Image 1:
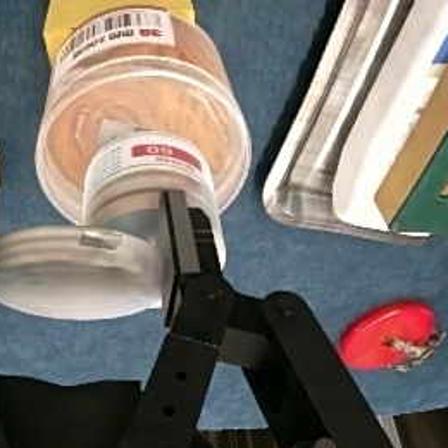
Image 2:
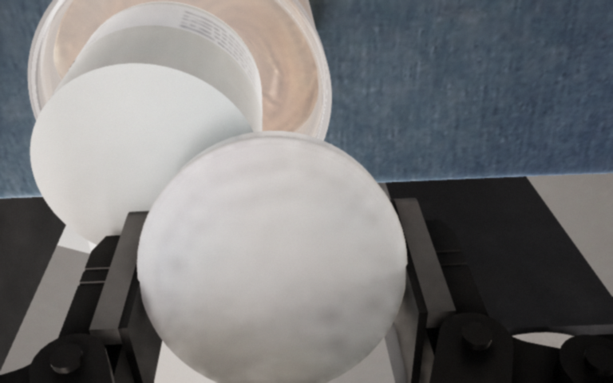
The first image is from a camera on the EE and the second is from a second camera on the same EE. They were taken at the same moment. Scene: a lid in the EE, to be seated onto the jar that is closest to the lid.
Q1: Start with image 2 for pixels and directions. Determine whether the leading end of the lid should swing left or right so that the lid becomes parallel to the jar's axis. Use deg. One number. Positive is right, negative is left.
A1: -5
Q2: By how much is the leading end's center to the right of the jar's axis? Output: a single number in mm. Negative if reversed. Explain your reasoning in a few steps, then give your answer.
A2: Leading end at [274, 255], jar at [149, 171]
Gap along the axis ≈ 14.0 mm
Pushed straight on, it lands at [272, 216]
Its miss has a component of 127.6 px right
Scale that way ≈ 4.61 px/mm
Offset = 127.6 / 4.61 = 27.7 mm
Answer: +27.7
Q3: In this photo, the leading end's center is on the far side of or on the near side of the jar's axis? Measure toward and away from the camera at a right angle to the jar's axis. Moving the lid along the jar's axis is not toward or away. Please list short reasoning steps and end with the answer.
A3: Image 2: leading end at [274, 255], jar at [149, 171]
Image 1: leading end at [74, 262], jar at [153, 262]
Let g be the gap along the axis, d the offset away from image 2's camera, and s the offset to the right in image 2
s ≈ 27.7 mm
In image 2 it looks 9.8 mm out along the axis: 0.53 g + 0.83 d - 0.16 s = 9.8
In image 1 it looks -1.5 mm out along the axis: 0.73 g - 0.64 d - 0.23 s = -1.5
Solving: g = 13.9 mm, d = 8.3 mm
Answer: Far side
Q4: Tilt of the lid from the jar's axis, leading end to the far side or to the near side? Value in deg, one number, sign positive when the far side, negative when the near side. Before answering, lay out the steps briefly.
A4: If it were straight, the lid would be seen about 39° from end-on
It's seen about 18° from end-on
Its back end leans 39 - 18 = 21° to the near side, so its leading end points to the far side
Answer: +21
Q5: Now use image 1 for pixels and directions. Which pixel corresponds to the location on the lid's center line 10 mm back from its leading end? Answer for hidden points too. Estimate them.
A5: [72, 293]
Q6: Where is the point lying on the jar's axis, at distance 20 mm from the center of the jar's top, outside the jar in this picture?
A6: [155, 309]
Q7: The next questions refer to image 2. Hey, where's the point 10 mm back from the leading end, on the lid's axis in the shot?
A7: [273, 271]
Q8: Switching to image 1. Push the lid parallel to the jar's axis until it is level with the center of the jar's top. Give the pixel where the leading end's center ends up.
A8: [76, 229]
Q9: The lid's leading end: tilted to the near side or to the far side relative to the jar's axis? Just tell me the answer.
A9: Near side
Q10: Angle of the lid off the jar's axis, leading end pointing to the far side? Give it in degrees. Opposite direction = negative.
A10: -21
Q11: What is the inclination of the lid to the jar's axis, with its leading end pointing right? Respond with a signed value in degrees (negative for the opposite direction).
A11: 0
